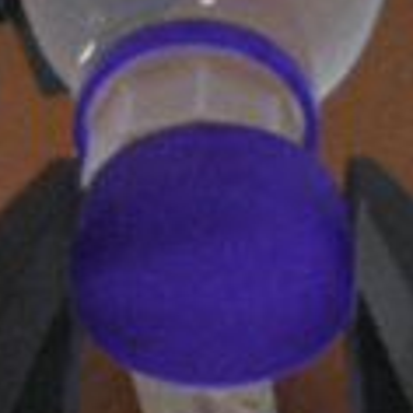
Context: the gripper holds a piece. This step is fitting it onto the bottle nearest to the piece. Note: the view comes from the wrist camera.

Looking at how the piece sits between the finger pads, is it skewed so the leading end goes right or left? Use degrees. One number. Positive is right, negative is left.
0

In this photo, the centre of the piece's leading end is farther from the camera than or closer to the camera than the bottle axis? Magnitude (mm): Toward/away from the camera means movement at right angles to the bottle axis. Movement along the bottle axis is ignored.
Farther, 2.7 mm

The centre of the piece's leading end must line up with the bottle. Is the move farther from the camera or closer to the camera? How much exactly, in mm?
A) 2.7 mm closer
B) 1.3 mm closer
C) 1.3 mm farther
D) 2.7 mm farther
A

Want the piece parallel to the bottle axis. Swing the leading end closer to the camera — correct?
Yes

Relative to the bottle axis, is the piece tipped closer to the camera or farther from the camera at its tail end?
Closer

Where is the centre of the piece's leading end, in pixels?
(212, 228)

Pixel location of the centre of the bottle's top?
(192, 194)

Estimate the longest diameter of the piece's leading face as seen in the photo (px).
269 px

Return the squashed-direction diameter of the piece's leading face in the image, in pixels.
200 px

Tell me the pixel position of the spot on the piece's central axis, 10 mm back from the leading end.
(212, 292)

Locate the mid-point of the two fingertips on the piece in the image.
(213, 200)

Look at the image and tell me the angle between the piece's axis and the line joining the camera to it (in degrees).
41°

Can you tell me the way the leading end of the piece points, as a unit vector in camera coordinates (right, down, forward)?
[0.01, -0.43, 0.90]

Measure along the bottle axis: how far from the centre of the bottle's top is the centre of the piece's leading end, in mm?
2.6 mm

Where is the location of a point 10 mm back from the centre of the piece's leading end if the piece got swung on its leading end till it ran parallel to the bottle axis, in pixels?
(211, 295)

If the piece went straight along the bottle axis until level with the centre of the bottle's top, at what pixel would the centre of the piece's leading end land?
(212, 213)
